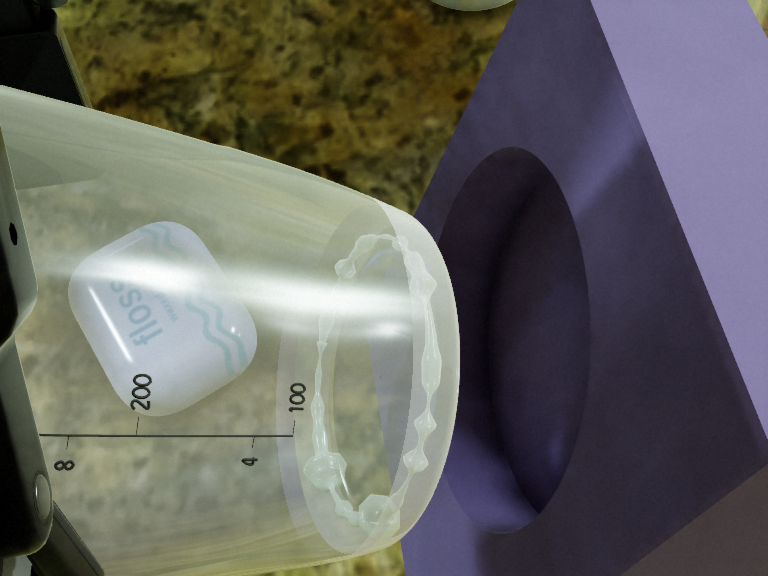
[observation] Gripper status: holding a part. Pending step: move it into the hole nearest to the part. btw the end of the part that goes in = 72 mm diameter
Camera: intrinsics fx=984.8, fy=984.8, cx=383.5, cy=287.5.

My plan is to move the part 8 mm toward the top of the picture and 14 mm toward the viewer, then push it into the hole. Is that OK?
Not yet. Swing the part's back end 3 degrees toward the bottom of the picture and 6 degrees away from the viewer, pivoting on its leading end. Then make that move, and push it straight in.

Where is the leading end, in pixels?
(388, 379)

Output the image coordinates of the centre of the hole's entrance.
(492, 339)

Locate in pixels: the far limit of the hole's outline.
(424, 340)

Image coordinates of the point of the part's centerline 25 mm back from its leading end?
(269, 369)

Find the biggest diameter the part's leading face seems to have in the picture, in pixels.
324

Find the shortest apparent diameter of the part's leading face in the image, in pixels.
135

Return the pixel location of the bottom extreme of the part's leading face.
(376, 541)

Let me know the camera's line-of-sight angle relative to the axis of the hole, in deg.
65

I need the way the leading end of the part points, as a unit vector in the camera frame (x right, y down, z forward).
[0.91, 0.11, 0.40]

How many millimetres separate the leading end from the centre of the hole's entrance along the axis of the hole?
16 mm

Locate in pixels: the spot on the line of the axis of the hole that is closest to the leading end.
(414, 336)

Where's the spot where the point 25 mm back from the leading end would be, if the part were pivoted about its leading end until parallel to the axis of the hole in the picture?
(265, 376)
